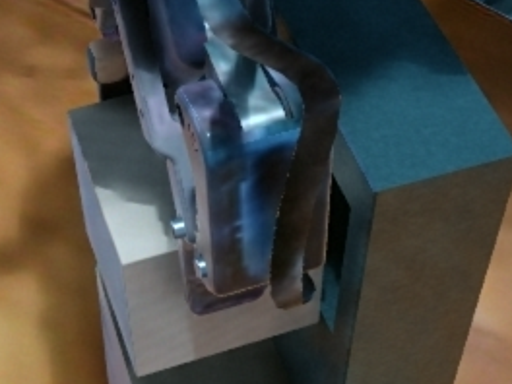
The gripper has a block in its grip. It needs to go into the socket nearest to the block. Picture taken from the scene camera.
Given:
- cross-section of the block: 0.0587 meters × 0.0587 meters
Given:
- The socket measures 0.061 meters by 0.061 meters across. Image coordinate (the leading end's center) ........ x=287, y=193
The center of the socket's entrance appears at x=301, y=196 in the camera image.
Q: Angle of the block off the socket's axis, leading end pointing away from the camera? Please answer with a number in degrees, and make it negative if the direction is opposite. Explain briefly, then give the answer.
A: If it were straight, the block would be seen about 75° from end-on
It's seen about 76° from end-on
Its tail end leans 76 - 75 = 1° further from the camera, so its leading end points nearer to the camera
Final answer: -1

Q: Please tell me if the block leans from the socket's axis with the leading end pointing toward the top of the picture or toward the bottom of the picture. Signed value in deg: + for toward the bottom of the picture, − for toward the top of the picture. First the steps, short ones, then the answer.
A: Leading end at x=287, y=193
50 mm back along its center line: x=130, y=237
If it were straight, that would be at x=129, y=234
The difference has a component of 3.2 px toward the bottom of the picture
At about 3.38 px/mm, that's 3.2 / 3.38 = 0.9 mm
Its tail end leans asin(0.9 / 50) = 1° that way, so its leading end points toward the top of the picture
Final answer: -1

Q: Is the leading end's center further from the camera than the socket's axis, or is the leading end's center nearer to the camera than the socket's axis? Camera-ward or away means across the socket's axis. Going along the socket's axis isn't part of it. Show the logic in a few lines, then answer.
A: Leading end at x=287, y=193, socket at x=301, y=196
Gap along the axis ≈ 1.3 mm
Pushed straight in, it lands at x=291, y=192
Its miss has a component of 8.7 px further from the camera
Scale that way ≈ 0.9 px/mm
Offset = 8.7 / 0.9 = 9.7 mm
Final answer: further

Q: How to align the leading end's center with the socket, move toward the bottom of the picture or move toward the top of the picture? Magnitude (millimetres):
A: down, 1.9 mm

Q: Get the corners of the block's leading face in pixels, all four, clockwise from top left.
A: x=255, y=60, x=329, y=205, x=319, y=322, x=254, y=183

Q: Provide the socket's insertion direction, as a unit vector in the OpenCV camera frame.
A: [0.95, -0.24, 0.21]

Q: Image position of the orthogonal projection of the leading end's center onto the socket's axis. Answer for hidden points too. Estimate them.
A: x=297, y=197
